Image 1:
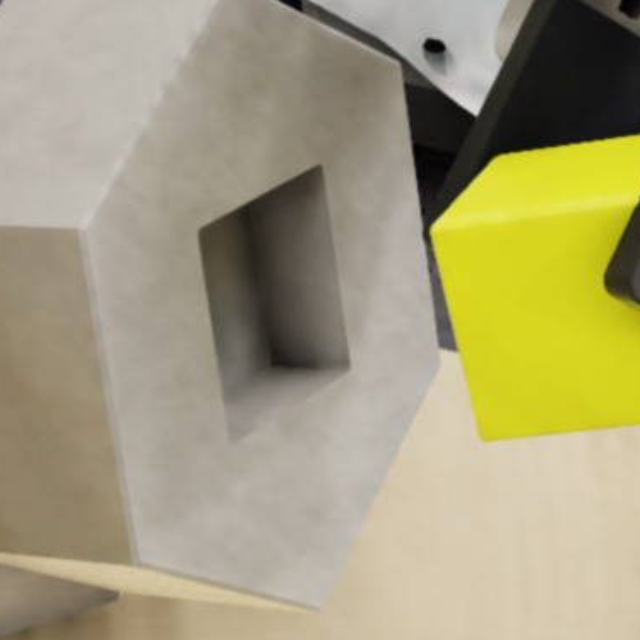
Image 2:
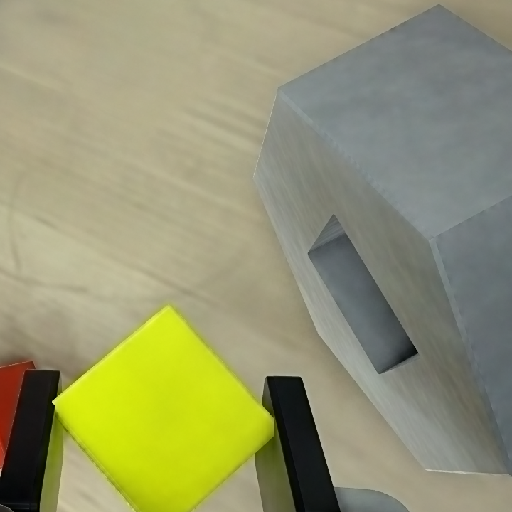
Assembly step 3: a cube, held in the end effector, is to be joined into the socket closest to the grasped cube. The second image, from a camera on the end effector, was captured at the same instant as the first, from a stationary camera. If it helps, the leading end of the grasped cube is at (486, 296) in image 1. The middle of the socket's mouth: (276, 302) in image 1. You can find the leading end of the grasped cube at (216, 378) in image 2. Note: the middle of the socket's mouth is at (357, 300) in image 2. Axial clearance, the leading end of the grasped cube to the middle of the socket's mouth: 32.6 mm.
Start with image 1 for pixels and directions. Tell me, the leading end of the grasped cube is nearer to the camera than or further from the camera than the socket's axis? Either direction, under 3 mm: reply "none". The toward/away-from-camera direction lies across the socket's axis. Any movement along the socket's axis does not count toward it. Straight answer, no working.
none
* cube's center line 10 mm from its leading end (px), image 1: (560, 287)
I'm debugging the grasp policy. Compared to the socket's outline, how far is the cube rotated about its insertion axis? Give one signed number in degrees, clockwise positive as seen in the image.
-2°
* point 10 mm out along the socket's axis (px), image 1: (339, 305)
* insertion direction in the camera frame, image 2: [0.88, -0.47, 0.06]
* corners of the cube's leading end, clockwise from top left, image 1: (494, 153), (542, 360), (478, 445), (426, 227)
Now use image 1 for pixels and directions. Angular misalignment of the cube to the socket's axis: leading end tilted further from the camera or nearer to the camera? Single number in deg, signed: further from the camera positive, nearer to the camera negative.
-10
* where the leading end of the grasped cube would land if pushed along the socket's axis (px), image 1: (275, 286)
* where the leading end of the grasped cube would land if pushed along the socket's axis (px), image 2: (361, 299)
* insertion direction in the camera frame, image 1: [-0.83, -0.05, 0.55]
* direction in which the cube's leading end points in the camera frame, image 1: [-0.91, 0.11, 0.39]
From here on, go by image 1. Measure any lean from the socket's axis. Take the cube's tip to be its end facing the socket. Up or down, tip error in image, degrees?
Down 9°
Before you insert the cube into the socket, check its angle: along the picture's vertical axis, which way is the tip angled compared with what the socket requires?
Down
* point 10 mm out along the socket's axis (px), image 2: (314, 323)
